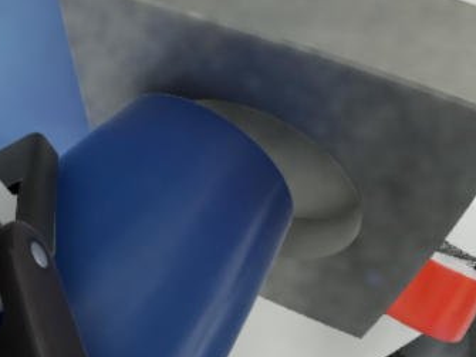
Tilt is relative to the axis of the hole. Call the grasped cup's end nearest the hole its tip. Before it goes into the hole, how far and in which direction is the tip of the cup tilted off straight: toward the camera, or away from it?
3.3° toward the camera

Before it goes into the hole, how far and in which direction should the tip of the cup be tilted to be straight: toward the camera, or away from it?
3.3° away from the camera

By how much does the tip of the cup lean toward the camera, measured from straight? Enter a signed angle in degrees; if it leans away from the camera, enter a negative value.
3.3°

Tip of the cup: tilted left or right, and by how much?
Right by 3.7°

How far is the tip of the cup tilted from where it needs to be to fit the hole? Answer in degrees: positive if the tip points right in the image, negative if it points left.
+3.7°

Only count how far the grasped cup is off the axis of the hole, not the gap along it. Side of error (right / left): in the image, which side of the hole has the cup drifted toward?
Left

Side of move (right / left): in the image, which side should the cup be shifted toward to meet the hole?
Right

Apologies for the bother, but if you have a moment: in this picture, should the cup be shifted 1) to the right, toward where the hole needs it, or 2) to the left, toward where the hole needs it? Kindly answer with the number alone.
1
